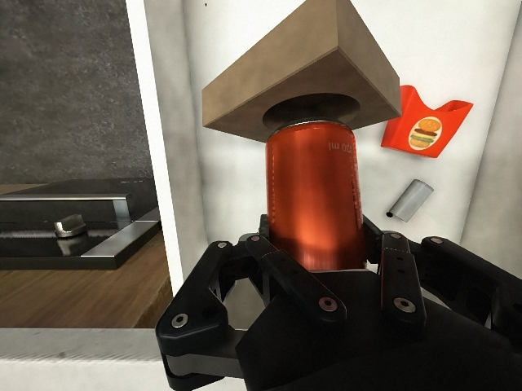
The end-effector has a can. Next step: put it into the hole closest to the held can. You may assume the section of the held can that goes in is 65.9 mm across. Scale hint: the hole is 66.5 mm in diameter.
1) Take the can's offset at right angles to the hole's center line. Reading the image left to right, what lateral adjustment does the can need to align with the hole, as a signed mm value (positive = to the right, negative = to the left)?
+1.7 mm

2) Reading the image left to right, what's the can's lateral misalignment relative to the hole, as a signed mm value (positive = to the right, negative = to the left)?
-1.7 mm

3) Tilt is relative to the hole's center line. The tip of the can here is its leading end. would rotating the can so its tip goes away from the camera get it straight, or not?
no

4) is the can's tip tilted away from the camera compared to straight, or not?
yes

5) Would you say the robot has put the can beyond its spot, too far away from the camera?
Yes

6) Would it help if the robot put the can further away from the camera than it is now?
No
